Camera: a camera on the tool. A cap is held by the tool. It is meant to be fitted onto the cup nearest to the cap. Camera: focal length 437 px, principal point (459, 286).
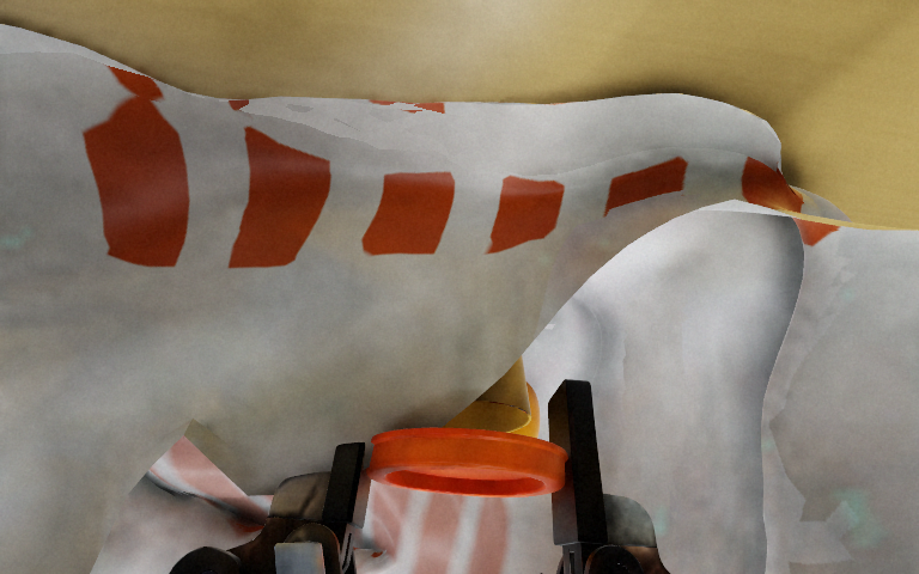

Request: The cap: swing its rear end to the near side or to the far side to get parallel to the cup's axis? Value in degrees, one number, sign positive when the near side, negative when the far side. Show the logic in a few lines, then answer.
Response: If it were straight, the cap would be seen about 79° from end-on
It's seen about 79° from end-on
Its rear end leans 79 - 79 = 0°
Answer: 0
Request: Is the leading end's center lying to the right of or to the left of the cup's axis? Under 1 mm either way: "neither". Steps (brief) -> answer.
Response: Leading end at (466, 451), cup at (458, 422)
Gap along the axis ≈ 12.3 mm
Pushed straight on, it lands at (464, 405)
Its miss has a component of 7.1 px right
Scale that way ≈ 3.38 px/mm
Offset = 7.1 / 3.38 = 2.1 mm
Answer: right
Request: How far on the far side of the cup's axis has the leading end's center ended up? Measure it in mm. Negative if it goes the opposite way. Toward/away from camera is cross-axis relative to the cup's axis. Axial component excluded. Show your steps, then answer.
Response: Leading end at (466, 451), cup at (458, 422)
Gap along the axis ≈ 12.3 mm
Pushed straight on, it lands at (464, 405)
Its miss has a component of 16.9 px to the near side
Scale that way ≈ 0.95 px/mm
Offset = 16.9 / 0.95 = 17.8 mm
Answer: -17.8
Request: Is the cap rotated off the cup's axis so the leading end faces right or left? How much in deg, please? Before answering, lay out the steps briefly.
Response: Leading end at (466, 451)
10 mm back along its center line: (465, 493)
If it were straight, that would be at (467, 493)
The difference has a component of 2.5 px left
At about 3.97 px/mm, that's 2.5 / 3.97 = 0.6 mm
Its rear end leans asin(0.6 / 10) = 3° that way, so its leading end points right
Answer: right, 3°
